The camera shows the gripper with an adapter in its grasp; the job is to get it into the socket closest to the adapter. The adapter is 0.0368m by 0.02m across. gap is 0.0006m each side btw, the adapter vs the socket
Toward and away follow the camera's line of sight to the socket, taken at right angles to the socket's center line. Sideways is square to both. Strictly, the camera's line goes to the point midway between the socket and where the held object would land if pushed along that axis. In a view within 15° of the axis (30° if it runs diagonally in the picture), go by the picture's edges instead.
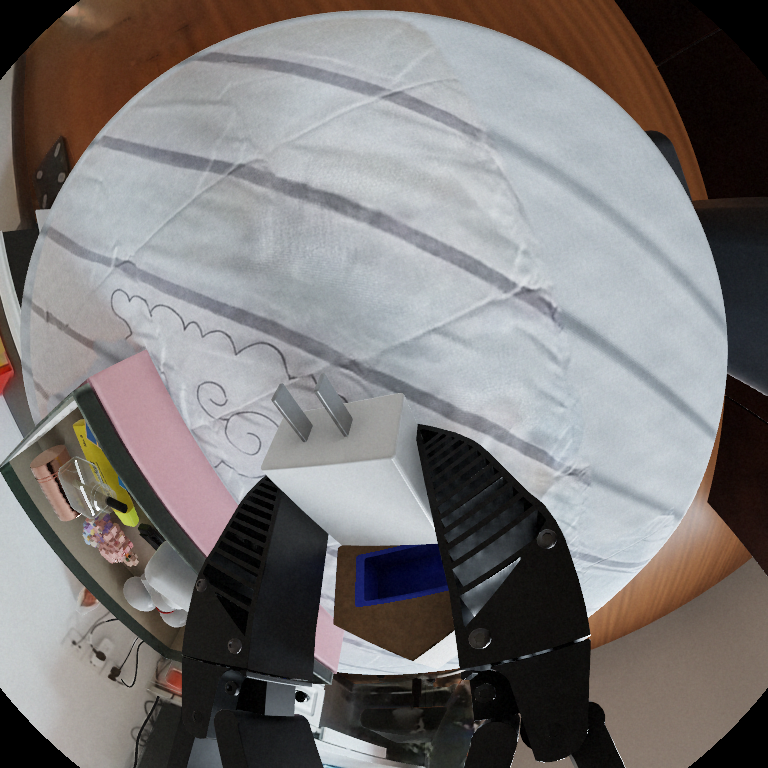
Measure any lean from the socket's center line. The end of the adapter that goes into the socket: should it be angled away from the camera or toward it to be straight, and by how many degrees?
Toward the camera, 5°
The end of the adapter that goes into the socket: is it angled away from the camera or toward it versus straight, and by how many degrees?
Away from the camera, 5°
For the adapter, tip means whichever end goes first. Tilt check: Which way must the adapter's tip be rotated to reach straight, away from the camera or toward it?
The tip must be rotated 5° toward the camera.
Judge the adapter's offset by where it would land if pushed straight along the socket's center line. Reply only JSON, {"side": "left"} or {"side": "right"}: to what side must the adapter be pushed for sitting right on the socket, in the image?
{"side": "left"}
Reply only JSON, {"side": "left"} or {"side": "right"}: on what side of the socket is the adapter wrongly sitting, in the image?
{"side": "right"}
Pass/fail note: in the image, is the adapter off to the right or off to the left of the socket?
Off to the right
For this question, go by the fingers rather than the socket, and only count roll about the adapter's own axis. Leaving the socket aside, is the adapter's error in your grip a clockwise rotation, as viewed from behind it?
Yes
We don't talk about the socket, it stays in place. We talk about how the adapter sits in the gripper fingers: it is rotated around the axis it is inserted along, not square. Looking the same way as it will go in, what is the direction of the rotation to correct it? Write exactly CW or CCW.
CCW
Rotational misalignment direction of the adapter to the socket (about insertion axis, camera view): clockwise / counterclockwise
clockwise
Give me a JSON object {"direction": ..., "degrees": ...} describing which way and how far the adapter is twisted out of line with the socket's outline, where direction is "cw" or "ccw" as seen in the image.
{"direction": "cw", "degrees": 12}
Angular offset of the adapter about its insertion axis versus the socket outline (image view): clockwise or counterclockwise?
clockwise
